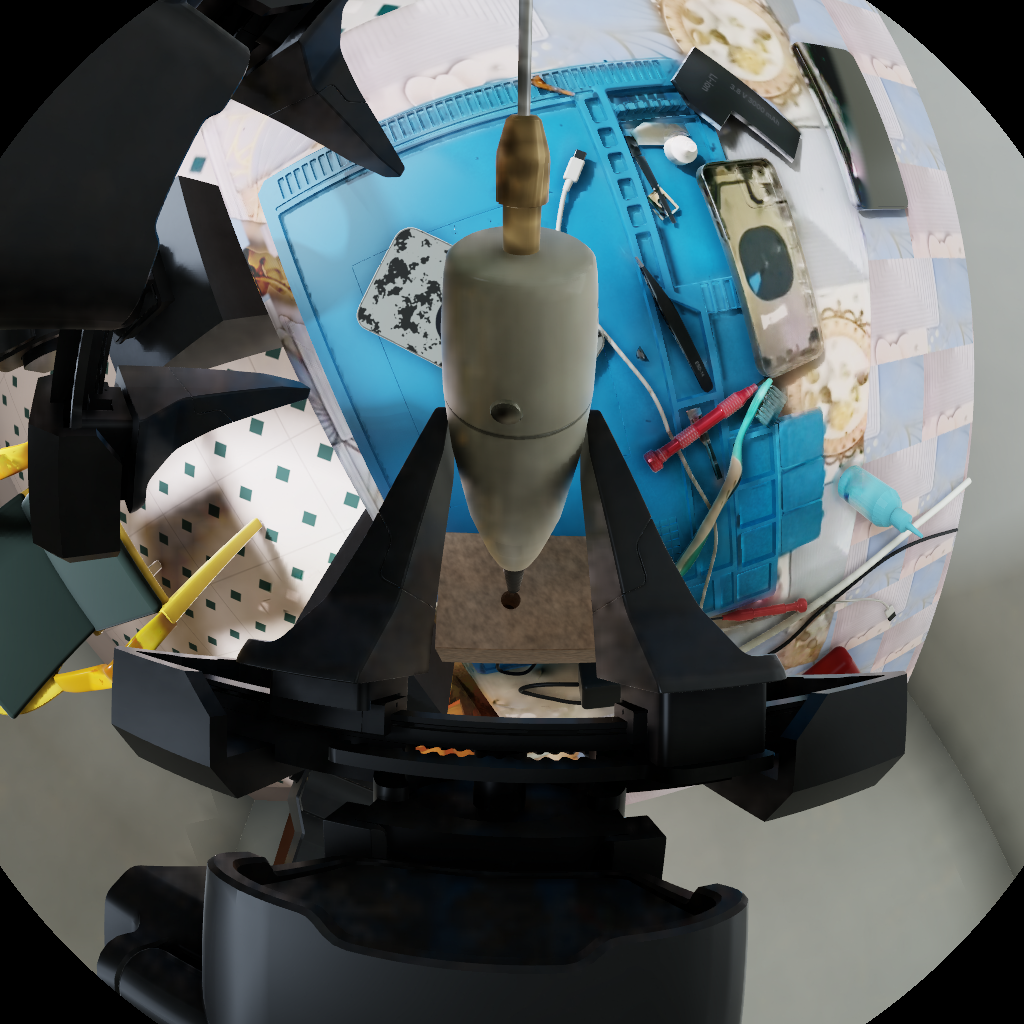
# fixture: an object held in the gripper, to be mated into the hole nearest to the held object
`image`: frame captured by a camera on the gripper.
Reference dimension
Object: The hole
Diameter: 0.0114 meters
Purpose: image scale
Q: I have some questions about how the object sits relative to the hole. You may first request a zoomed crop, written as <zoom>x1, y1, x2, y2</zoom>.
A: <zoom>480, 540, 580, 640</zoom>
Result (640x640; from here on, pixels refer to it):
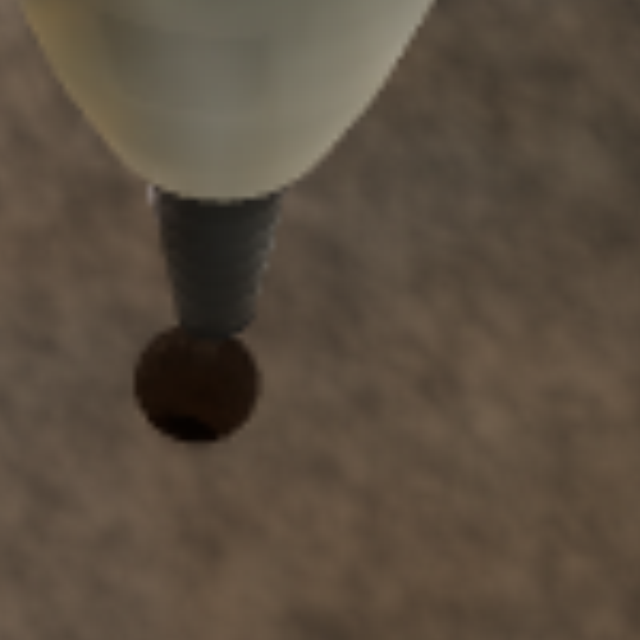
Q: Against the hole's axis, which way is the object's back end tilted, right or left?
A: Left
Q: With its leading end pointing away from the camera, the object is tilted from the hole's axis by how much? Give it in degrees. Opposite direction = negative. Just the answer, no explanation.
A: -1
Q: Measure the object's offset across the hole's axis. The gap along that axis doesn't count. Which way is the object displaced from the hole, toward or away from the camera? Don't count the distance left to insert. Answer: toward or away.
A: toward
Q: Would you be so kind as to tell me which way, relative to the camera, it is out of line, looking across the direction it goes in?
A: Toward the camera
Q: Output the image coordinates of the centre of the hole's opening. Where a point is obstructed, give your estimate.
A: (196, 382)
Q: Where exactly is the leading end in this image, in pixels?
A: (214, 304)
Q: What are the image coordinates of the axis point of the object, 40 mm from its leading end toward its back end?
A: (220, 86)
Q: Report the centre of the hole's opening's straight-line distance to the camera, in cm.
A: 25.0 cm
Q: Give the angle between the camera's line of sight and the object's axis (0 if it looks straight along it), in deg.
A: 21°
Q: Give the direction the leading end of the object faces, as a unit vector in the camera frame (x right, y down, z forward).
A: [-0.01, 0.51, 0.86]
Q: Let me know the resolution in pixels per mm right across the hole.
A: 11.1
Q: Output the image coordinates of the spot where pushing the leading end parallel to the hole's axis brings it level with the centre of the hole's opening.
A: (184, 421)
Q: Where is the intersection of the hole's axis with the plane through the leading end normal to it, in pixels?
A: (229, 260)
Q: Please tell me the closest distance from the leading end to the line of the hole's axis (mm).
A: 4 mm
